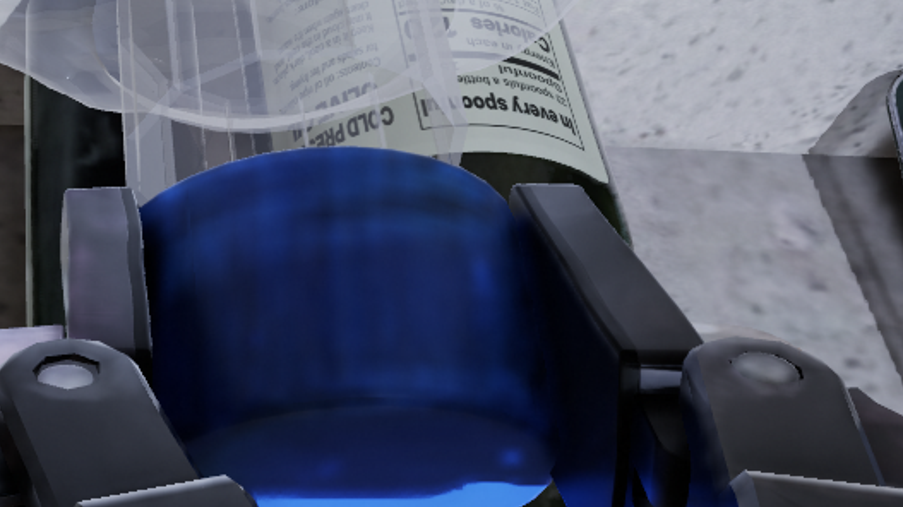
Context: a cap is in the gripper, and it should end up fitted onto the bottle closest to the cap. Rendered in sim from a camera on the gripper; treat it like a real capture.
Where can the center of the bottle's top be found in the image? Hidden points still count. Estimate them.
[293, 160]

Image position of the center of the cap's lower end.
[310, 245]

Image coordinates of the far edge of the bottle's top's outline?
[308, 256]

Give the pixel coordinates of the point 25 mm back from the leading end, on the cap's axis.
[336, 474]

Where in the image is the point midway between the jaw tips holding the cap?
[311, 274]

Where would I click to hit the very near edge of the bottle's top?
[277, 47]

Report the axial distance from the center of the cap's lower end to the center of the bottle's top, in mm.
7.4 mm

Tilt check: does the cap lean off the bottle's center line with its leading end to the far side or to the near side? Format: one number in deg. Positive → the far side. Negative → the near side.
-6.5

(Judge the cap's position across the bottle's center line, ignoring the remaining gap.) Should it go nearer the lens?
Yes

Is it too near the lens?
No

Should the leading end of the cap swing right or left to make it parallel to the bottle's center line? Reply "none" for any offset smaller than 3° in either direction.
none

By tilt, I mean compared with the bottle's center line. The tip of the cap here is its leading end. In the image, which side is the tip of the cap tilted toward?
Right
